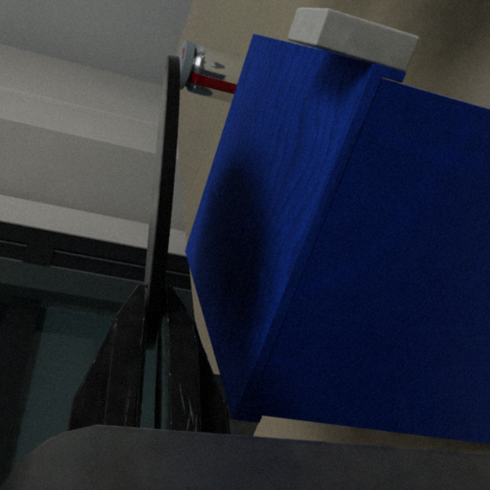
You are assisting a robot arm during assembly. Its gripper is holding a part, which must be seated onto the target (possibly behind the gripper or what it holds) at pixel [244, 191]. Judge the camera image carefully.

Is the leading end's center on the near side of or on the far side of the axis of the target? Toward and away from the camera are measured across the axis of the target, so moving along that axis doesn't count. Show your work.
Leading end at (164, 200), target at (244, 191)
Gap along the axis ≈ 37.3 mm
Pushed straight on, it lands at (257, 219)
Its miss has a component of 18.5 px to the near side
Scale that way ≈ 0.9 px/mm
Offset = 18.5 / 0.9 = 20.6 mm
Answer: near side

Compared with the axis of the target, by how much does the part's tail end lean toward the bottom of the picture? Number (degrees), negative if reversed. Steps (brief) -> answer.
Leading end at (164, 200)
10 mm back along its center line: (137, 197)
If it were straight, that would be at (138, 194)
The difference has a component of 3.4 px toward the bottom of the picture
At about 2.73 px/mm, that's 3.4 / 2.73 = 1.2 mm
Its tail end leans asin(1.2 / 10) = 7° that way, so its leading end points toward the top of the picture
Answer: 7

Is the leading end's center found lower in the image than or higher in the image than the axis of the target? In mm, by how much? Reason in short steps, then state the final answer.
Leading end at (164, 200), target at (244, 191)
Gap along the axis ≈ 37.3 mm
Pushed straight on, it lands at (257, 219)
Its miss has a component of 25.1 px toward the bottom of the picture
Scale that way ≈ 2.47 px/mm
Offset = 25.1 / 2.47 = 10.2 mm
Answer: lower, 10.2 mm

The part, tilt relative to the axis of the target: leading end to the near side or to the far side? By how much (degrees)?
near side, 8°

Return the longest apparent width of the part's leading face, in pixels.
295 px

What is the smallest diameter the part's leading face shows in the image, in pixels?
15 px

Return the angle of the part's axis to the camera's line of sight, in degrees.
87°

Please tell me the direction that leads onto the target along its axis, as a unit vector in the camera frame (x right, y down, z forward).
[0.96, 0.21, 0.19]

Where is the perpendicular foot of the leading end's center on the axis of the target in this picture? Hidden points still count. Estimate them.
(160, 172)

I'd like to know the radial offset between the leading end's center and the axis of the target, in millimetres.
22.8 mm
